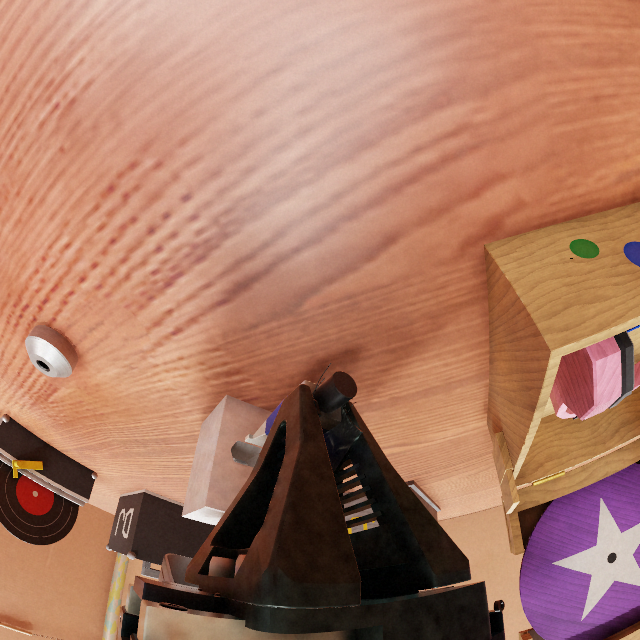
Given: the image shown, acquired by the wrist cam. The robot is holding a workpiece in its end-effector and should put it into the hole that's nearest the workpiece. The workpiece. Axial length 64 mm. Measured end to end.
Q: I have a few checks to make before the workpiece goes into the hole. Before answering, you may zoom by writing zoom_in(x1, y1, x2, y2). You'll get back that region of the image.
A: zoom_in(210, 350, 410, 550)
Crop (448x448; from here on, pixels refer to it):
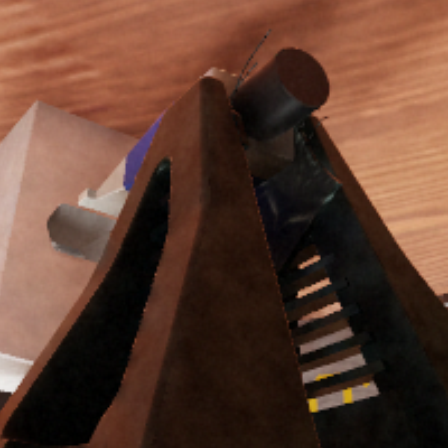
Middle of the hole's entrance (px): [90, 236]
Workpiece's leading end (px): [123, 214]
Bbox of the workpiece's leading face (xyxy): [77, 195, 168, 232]
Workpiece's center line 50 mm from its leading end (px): [253, 116]
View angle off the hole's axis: 30 deg
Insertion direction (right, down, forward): [-0.57, 0.59, 0.57]
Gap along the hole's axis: 23 mm
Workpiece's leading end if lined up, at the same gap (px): [132, 208]
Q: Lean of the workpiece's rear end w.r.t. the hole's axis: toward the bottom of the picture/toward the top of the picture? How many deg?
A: Up, 1 deg
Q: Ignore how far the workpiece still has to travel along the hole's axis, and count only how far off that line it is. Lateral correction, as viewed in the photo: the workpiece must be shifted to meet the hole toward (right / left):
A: Right
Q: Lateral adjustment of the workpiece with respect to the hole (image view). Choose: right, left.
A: Right
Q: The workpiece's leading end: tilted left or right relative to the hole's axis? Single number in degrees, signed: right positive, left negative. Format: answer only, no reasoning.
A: 1
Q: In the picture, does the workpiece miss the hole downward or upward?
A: It misses downward in the picture.
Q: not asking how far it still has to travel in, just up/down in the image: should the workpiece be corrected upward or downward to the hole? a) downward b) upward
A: b
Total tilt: 1 deg
